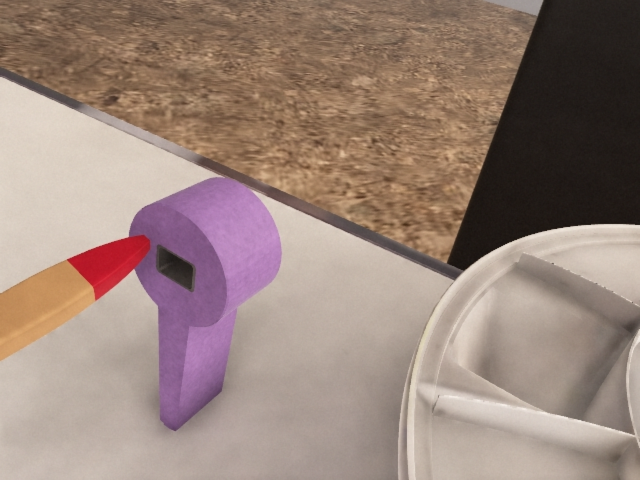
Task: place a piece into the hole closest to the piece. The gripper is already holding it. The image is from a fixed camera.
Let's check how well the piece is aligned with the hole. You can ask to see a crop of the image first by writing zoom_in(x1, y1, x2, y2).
zoom_in(50, 70, 300, 320)
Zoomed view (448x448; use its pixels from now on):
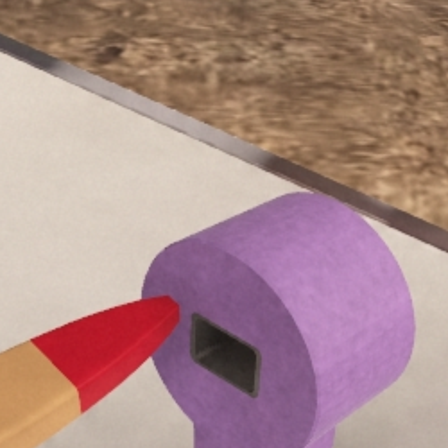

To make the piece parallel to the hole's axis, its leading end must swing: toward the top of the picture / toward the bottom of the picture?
Down

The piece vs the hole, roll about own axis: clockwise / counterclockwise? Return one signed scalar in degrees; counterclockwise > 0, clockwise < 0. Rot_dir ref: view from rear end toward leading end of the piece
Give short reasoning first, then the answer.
Across its leading end, its midline runs from [165, 300] to [182, 316]
Matched to the hole, that would run from [165, 301] to [182, 314]
So it's rolled about 11° clockwise
So: -11

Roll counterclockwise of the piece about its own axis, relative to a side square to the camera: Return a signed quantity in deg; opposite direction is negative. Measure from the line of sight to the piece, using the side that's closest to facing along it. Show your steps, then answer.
Across its leading end, its midline runs from [165, 300] to [182, 316]
Square to the camera, that would run from [166, 296] to [181, 319]
So it's rolled about 34° counterclockwise
So: 34

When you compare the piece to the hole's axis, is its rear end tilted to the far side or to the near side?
Far side

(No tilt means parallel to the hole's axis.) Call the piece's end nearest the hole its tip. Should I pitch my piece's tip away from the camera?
Yes.

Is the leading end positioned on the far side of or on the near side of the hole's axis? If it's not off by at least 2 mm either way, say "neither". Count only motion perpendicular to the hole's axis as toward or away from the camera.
neither
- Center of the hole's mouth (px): [224, 355]
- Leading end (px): [173, 308]
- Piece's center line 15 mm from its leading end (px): [85, 359]
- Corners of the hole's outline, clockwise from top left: [196, 315], [256, 351], [253, 394], [194, 358]
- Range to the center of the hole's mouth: 16.4 cm
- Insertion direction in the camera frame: [0.53, -0.38, 0.76]
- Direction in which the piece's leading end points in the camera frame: [0.65, -0.48, 0.59]
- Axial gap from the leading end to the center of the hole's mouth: 3.4 mm
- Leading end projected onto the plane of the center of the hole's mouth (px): [190, 299]
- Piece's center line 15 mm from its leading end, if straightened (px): [91, 349]
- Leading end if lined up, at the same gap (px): [208, 364]
